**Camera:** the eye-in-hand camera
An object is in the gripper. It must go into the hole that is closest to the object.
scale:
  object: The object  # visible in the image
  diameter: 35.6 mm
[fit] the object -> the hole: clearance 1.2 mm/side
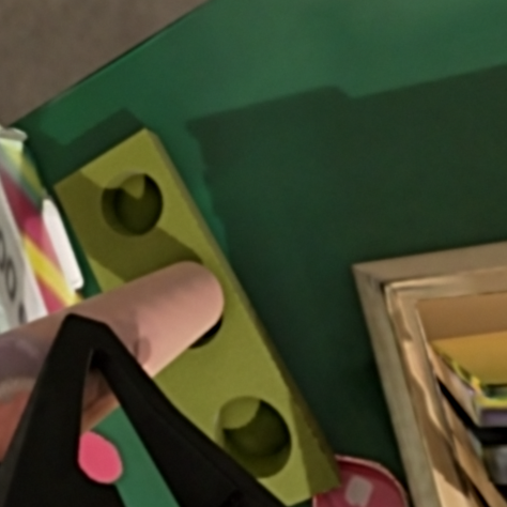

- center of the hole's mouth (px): [187, 311]
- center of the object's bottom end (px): [190, 295]
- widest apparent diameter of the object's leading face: 72 px
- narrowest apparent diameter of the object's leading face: 61 px
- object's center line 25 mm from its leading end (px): [170, 307]
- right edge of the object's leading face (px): [224, 299]
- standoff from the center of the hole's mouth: 7.8 mm
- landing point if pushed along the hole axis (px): [193, 293]

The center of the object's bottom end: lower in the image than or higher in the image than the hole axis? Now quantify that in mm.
9.5 mm higher

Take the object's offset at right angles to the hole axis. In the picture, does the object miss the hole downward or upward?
It misses upward in the picture.

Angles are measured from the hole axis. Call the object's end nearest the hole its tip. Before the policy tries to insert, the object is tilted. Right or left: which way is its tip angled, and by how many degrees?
Right, 10 degrees

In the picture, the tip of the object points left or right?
right

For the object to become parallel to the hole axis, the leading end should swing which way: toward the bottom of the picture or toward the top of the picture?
down
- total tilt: 11°
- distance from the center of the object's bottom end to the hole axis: 10.3 mm
